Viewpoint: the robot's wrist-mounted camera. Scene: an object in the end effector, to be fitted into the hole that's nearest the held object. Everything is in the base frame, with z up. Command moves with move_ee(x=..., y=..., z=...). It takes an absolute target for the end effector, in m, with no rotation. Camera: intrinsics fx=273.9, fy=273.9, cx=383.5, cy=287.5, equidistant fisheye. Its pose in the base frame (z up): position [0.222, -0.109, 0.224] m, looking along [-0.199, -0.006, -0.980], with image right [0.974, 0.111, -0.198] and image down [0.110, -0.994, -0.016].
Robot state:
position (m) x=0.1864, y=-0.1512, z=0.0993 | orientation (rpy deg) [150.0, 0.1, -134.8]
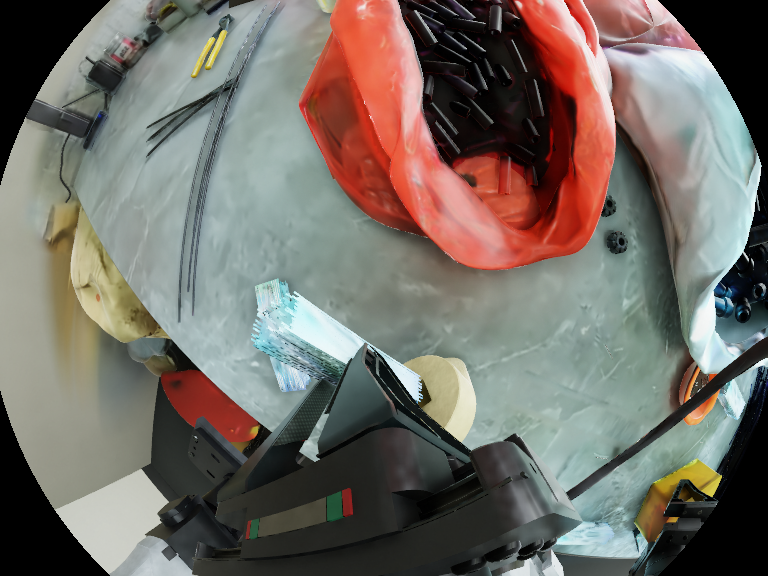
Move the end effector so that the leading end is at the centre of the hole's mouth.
move_ee(x=0.1904, y=-0.1548, z=0.1015)
